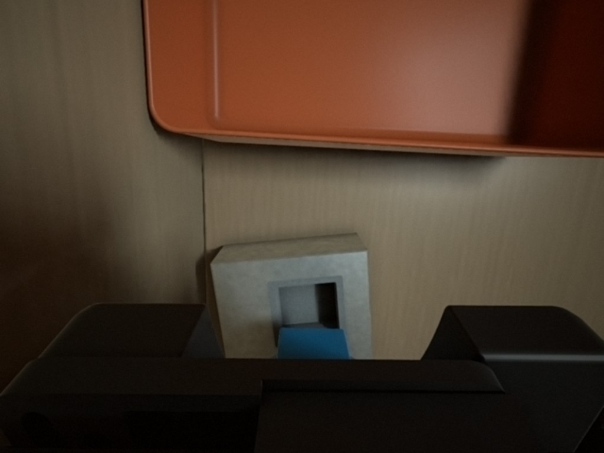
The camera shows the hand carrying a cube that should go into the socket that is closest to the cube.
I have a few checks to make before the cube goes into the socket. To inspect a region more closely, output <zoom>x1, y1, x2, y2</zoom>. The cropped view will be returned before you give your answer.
<zoom>220, 240, 380, 400</zoom>
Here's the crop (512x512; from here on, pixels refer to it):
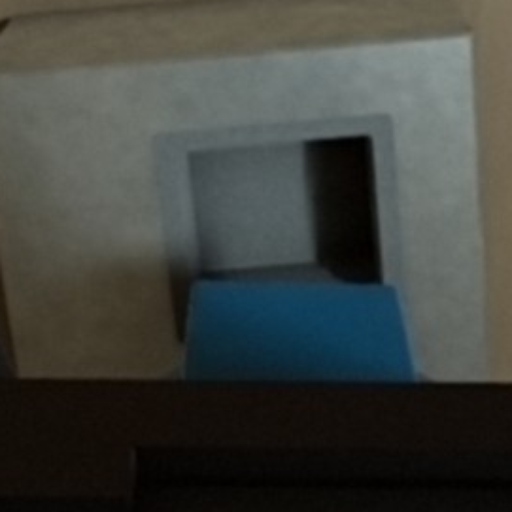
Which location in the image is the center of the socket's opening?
(281, 231)
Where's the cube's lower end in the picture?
(292, 368)
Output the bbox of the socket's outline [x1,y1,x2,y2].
[173, 133, 385, 325]
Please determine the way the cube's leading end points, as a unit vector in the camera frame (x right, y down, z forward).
[0.00, -0.25, 0.97]
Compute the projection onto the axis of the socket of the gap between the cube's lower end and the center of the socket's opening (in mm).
24.4
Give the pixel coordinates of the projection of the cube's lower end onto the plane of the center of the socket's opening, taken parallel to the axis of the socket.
(288, 280)
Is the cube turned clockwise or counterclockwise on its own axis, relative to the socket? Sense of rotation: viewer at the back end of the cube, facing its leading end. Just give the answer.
Clockwise
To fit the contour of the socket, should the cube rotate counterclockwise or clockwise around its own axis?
Counterclockwise
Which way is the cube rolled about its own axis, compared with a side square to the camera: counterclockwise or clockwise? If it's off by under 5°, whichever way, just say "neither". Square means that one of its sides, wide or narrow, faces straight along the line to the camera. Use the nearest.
neither
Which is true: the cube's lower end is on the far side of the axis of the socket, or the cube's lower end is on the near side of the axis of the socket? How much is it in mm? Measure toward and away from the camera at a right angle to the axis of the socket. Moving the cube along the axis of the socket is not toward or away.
9.2 mm to the far side
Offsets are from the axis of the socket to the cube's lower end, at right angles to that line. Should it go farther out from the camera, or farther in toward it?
Farther in toward the camera, 9.2 mm.
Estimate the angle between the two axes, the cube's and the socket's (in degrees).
1
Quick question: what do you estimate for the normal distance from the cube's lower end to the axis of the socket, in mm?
9.2
